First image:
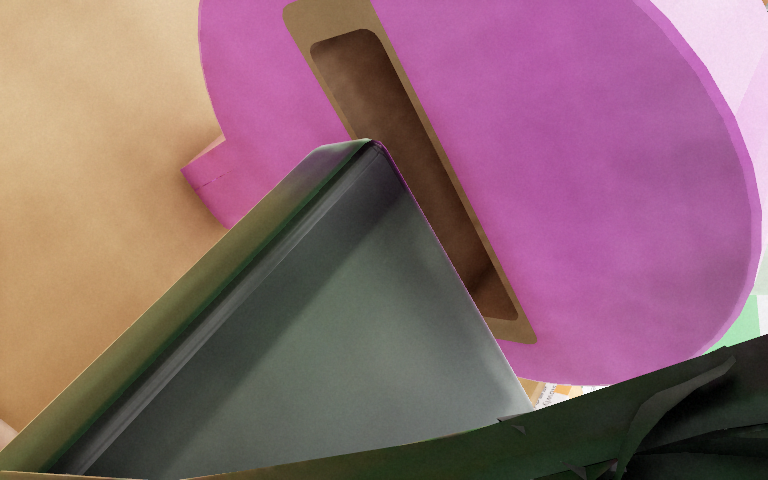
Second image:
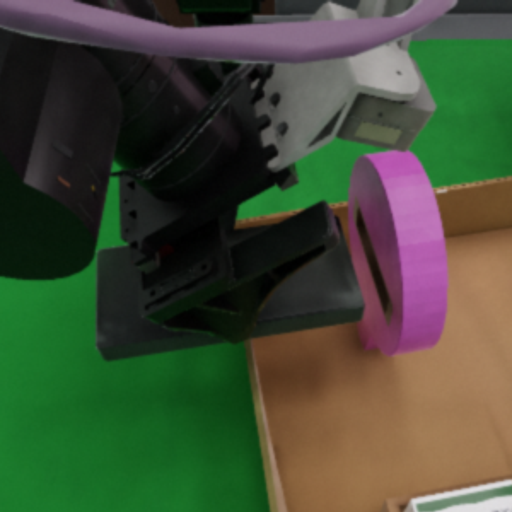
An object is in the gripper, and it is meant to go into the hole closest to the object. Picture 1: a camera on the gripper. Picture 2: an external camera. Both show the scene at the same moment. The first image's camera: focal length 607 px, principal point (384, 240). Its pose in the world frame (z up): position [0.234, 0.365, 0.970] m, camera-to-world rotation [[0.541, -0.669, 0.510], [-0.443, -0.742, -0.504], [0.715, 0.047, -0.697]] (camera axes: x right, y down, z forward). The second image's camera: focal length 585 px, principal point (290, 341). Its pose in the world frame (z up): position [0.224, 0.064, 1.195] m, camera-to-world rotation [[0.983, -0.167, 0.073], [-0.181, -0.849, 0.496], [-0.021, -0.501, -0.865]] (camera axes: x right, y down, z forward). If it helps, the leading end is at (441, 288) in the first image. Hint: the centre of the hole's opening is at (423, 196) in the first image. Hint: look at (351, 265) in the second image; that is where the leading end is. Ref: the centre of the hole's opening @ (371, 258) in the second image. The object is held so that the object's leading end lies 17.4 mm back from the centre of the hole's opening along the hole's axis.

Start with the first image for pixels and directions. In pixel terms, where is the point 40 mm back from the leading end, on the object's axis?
(329, 446)

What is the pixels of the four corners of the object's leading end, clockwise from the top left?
(321, 142), (384, 132), (540, 410), (480, 395)

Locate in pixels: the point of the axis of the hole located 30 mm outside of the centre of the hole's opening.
(349, 289)

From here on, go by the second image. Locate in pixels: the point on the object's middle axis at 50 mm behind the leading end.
(275, 277)

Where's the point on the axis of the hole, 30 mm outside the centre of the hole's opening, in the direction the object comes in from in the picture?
(328, 265)

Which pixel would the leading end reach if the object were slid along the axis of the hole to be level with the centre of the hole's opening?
(377, 261)

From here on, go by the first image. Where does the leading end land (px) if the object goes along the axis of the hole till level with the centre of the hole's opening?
(478, 234)

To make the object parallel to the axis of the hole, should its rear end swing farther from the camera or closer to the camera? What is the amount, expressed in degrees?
0°

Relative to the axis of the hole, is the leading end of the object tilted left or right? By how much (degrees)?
0°

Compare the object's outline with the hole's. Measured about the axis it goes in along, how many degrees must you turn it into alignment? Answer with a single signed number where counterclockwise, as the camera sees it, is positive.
-2 degrees

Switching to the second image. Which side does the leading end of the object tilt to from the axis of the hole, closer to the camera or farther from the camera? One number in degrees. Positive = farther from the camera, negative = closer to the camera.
0
